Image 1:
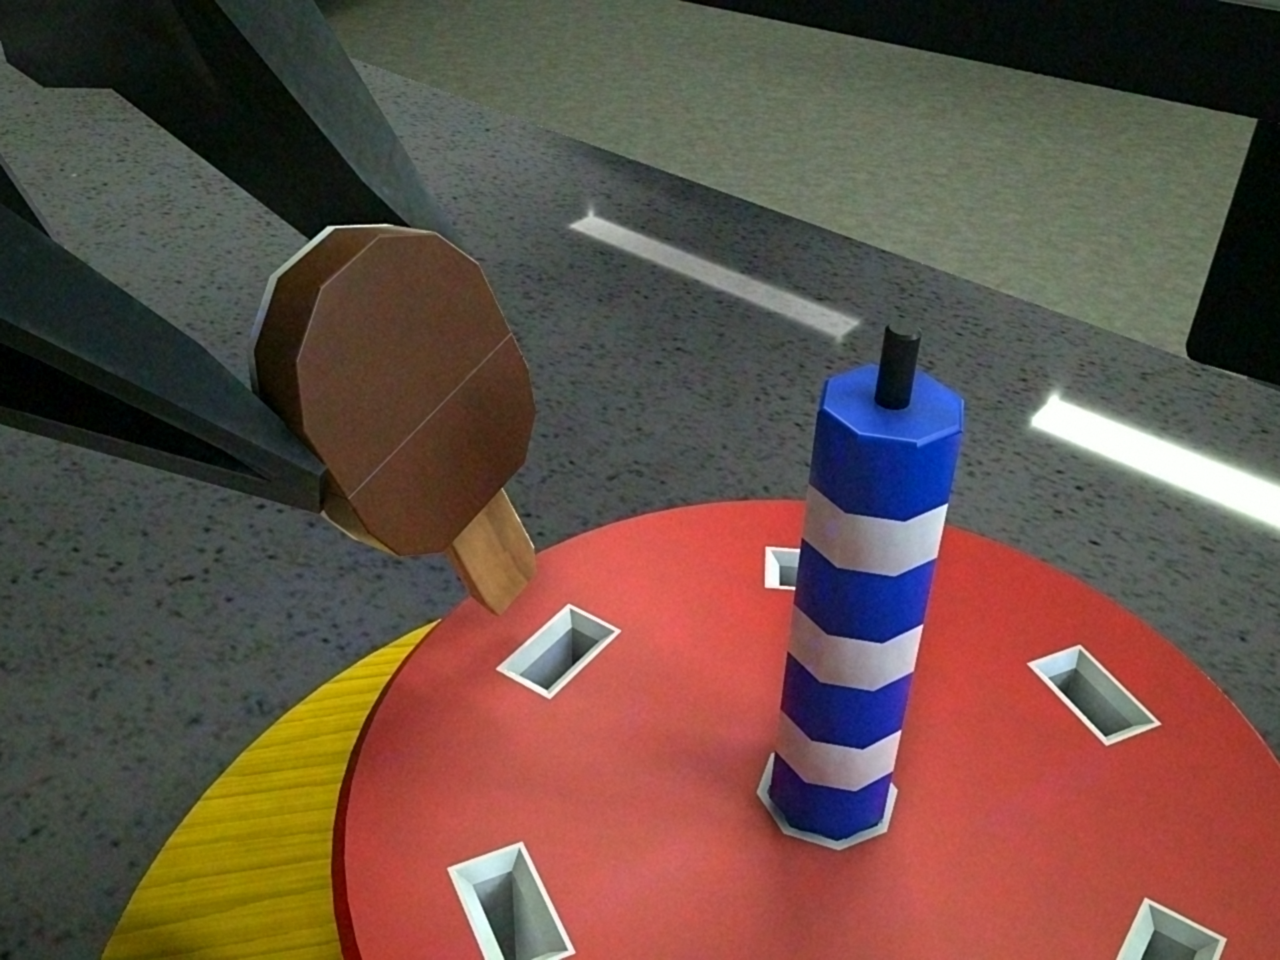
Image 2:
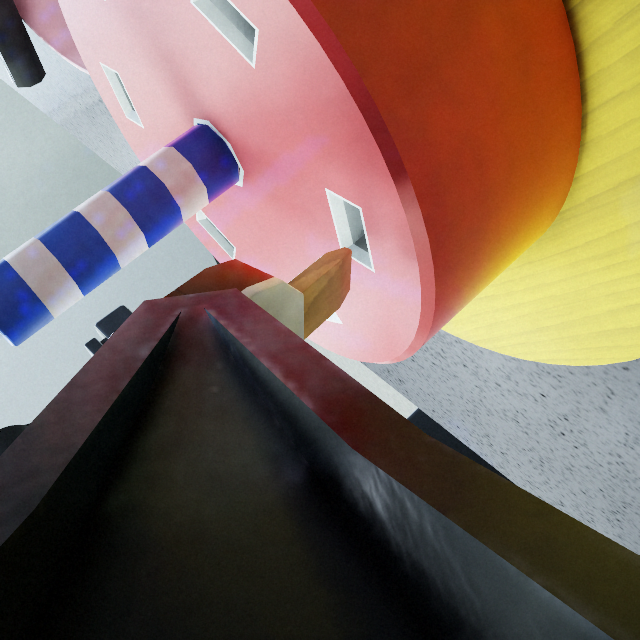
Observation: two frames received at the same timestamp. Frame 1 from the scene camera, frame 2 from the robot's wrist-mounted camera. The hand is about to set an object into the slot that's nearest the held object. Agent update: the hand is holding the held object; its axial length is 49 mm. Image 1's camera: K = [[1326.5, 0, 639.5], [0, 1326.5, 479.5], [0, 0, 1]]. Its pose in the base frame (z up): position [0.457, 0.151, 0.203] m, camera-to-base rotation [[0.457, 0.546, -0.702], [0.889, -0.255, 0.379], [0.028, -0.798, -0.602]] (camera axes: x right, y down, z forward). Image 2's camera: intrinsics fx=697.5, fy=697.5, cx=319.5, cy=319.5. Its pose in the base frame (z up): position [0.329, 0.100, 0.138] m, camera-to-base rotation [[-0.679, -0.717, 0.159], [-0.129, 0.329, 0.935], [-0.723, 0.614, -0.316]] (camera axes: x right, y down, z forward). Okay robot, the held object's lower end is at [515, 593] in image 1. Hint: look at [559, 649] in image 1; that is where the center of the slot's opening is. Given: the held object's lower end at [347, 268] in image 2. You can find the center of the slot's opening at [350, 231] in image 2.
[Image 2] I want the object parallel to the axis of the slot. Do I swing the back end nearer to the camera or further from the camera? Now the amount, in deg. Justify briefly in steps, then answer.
If it were straight, the object would be seen about 67° from end-on
It's seen about 47° from end-on
Its back end leans 67 - 47 = 20° nearer to the camera, so its leading end points further from the camera
=> 20° further
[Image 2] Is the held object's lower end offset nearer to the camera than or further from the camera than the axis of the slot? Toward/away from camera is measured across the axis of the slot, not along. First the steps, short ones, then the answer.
Image 2: leading end at [347, 268], slot at [350, 231]
Image 1: leading end at [515, 593], slot at [559, 649]
Let g be the gap along the axis, d the offset away from image 2's camera, and s the offset downward in image 2
s ≈ 4.1 mm
In image 2 it looks 3.7 mm out along the axis: 0.91 g + 0.42 d - 0.01 s = 3.7
In image 1 it looks -5.1 mm across the axis (right is positive): 0.98 d - 0.19 s = -5.1
Solving: g = 6.1 mm, d = -4.4 mm
=> Nearer
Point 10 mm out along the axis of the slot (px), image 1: [558, 586]
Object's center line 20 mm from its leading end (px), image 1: [446, 473]
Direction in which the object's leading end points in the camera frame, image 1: [0.31, 0.70, 0.64]
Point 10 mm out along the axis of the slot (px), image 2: [304, 269]
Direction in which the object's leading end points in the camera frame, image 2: [0.58, -0.52, 0.62]
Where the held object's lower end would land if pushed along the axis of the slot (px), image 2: [376, 243]
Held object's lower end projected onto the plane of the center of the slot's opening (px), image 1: [516, 632]
